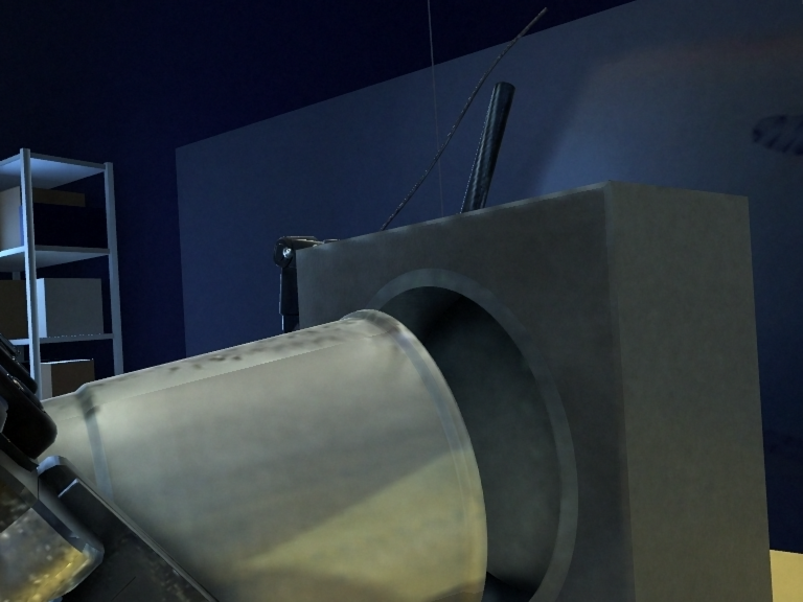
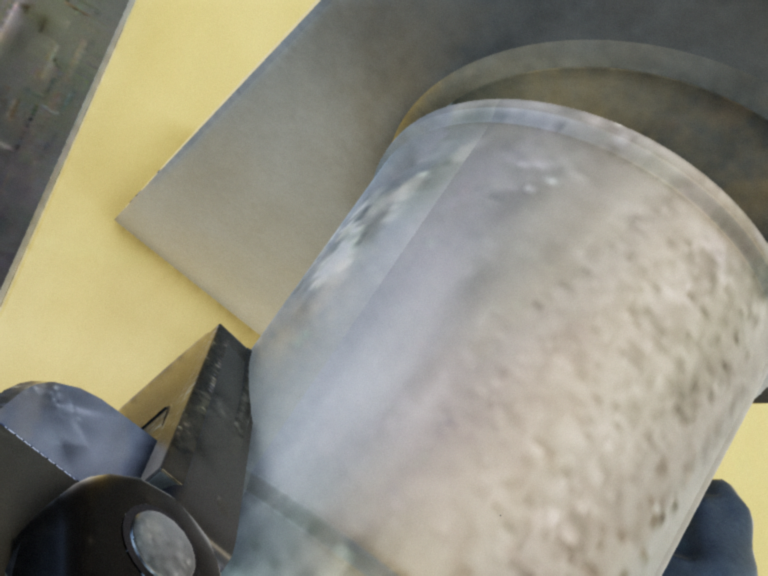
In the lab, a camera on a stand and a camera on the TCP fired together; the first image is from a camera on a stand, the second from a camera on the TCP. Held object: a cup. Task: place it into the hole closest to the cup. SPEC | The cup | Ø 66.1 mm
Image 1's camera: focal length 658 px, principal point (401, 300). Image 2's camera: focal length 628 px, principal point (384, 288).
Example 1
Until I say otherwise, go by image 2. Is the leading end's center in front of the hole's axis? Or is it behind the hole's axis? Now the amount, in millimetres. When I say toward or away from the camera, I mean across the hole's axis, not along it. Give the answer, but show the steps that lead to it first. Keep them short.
Image 2: leading end at (549, 279), hole at (593, 248)
Image 1: leading end at (389, 471), hole at (432, 451)
Let g be the gap along the axis, d the offset away from image 2's camera, and s the offset to the right in image 2
s ≈ -4.5 mm
In image 2 it looks 6.7 mm out along the axis: 0.77 g + 0.63 d + 0.02 s = 6.7
In image 1 it looks 9.2 mm out along the axis: 0.79 g - 0.27 d - 0.55 s = 9.2
Solving: g = 8.6 mm, d = 0.3 mm
So: Behind, 0.3 mm

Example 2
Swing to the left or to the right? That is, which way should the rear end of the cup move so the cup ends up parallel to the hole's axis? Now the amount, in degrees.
Right, 8°

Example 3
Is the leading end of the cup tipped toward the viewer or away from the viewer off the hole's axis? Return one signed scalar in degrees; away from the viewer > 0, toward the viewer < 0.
1

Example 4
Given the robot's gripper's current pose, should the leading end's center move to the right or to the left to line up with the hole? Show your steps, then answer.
Leading end at (549, 279), hole at (593, 248)
Gap along the axis ≈ 8.6 mm
Pushed straight in, it lands at (566, 239)
Its miss has a component of 28.5 px to the left
Scale that way ≈ 6.38 px/mm
Offset = 28.5 / 6.38 = 4.5 mm
So: Right
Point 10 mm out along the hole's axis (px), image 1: (392, 460)
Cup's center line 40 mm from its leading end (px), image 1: (186, 529)
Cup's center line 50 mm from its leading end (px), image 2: (366, 564)
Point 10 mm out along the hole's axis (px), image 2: (574, 296)
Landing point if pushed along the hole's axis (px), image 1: (423, 463)

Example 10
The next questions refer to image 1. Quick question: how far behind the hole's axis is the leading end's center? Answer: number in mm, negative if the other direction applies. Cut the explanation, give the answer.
4.0

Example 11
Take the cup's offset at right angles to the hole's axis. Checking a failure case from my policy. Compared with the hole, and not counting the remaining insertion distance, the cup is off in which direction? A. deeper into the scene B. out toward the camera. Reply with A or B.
A
